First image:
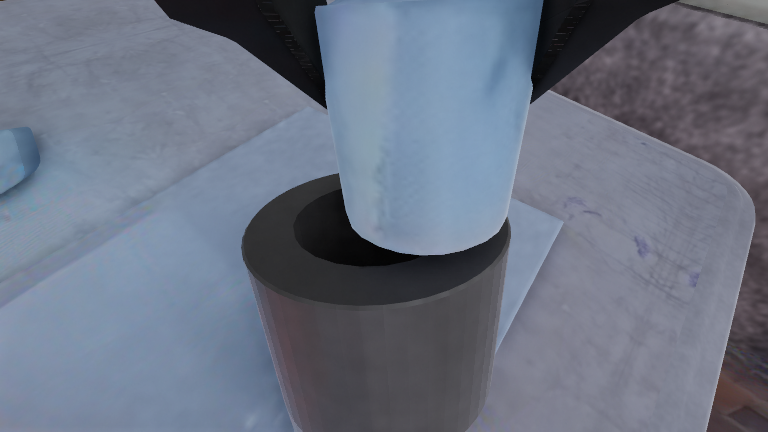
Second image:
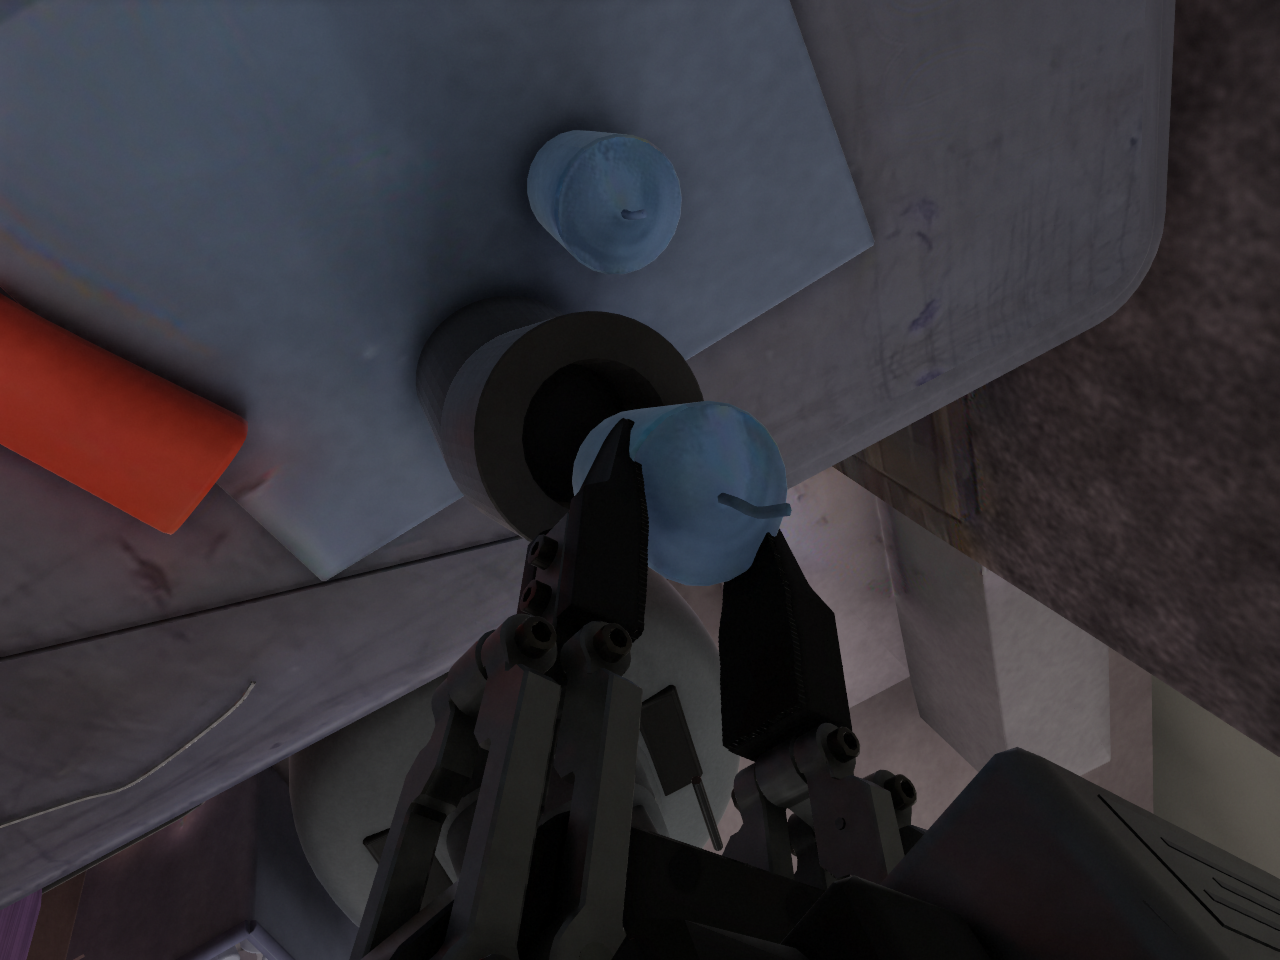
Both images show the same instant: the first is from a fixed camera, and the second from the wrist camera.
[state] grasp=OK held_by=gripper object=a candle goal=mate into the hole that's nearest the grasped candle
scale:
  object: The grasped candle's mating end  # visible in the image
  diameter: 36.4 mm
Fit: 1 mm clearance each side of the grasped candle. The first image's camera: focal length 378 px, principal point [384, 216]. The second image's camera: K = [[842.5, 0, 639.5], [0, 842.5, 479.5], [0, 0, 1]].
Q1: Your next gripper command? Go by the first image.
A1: Move the candle 11.2 mm left and 6.2 mm to the far side. Then push it straight in.
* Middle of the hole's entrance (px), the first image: [375, 216]
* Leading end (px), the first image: [424, 214]
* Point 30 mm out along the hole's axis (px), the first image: [366, 85]
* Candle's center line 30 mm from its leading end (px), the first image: [425, 67]
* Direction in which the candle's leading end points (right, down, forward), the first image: [0.05, 0.87, 0.49]
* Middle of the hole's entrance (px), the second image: [598, 437]
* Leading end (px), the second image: [634, 477]
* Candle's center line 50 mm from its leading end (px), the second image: [732, 500]
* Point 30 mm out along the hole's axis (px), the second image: [645, 442]
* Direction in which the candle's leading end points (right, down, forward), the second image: [-0.39, -0.09, 0.92]
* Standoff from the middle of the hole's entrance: 3.7 mm
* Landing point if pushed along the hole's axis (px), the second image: [628, 476]
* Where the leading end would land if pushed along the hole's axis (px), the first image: [424, 228]
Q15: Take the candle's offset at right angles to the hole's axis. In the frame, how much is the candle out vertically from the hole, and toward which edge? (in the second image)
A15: 8.3 mm, toward the bottom edge
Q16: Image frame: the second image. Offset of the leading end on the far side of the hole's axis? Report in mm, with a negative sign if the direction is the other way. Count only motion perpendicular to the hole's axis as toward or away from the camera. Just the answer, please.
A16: 9.7
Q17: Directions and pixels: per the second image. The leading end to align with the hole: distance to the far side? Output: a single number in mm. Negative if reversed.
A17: -9.7
